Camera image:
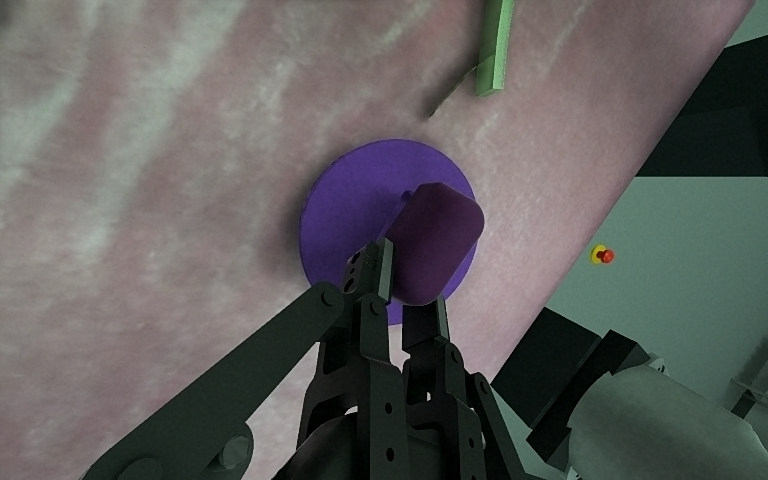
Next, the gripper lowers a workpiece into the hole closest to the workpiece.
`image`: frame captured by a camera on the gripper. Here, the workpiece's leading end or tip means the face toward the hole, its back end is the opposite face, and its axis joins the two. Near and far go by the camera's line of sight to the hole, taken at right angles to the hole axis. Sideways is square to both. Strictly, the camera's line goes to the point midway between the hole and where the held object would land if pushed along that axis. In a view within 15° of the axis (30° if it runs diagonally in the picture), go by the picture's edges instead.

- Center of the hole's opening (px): (398, 240)
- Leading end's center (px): (407, 239)
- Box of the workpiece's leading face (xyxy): [356, 179, 453, 296]
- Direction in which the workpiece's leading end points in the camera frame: [-0.36, -0.16, 0.92]
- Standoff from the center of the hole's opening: 25.3 mm
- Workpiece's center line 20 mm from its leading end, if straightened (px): (423, 248)
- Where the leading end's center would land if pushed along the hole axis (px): (393, 230)
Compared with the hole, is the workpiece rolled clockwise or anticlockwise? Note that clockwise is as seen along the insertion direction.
Clockwise
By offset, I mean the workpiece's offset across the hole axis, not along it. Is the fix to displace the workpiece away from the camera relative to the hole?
Yes
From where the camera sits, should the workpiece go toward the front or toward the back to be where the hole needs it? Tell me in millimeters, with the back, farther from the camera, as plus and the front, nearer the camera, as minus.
+7.3 mm
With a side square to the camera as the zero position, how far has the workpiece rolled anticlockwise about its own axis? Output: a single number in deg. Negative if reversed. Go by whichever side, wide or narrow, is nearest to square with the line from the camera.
-17
